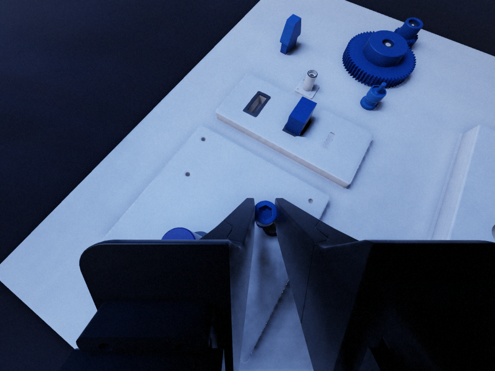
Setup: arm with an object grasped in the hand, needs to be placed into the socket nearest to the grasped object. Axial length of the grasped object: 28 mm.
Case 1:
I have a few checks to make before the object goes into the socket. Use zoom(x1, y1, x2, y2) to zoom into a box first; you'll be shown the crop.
zoom(210, 170, 310, 270)
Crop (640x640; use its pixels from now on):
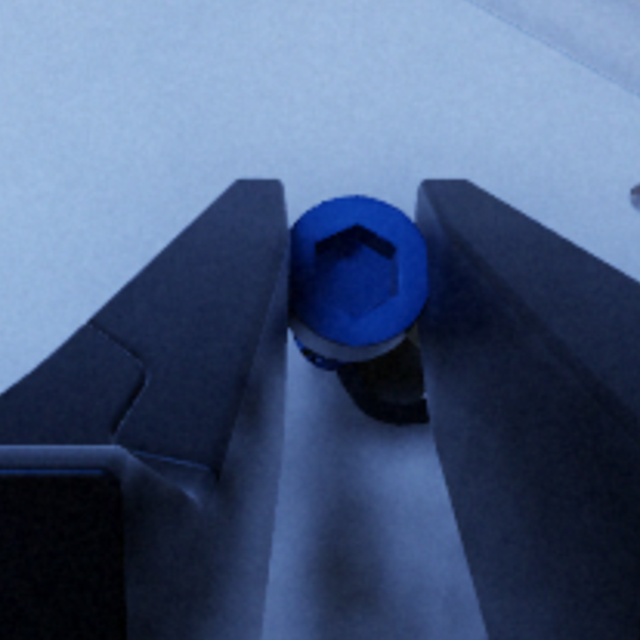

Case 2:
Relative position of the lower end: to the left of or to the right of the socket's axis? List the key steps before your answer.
Lower end at (331, 330), socket at (399, 360)
Gap along the axis ≈ 1.1 mm
Pushed straight in, it lands at (330, 332)
Its miss has a component of 68.4 px to the left
Scale that way ≈ 9.8 px/mm
Offset = 68.4 / 9.8 = 7.0 mm
=> Left

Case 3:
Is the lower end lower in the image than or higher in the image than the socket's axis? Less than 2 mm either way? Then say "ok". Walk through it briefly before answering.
Lower end at (331, 330), socket at (399, 360)
Gap along the axis ≈ 1.1 mm
Pushed straight in, it lands at (330, 332)
Its miss has a component of 27.9 px toward the top of the picture
Scale that way ≈ 9.88 px/mm
Offset = 27.9 / 9.88 = 2.8 mm
=> Higher

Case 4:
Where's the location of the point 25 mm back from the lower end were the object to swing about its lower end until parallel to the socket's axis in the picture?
(355, 278)
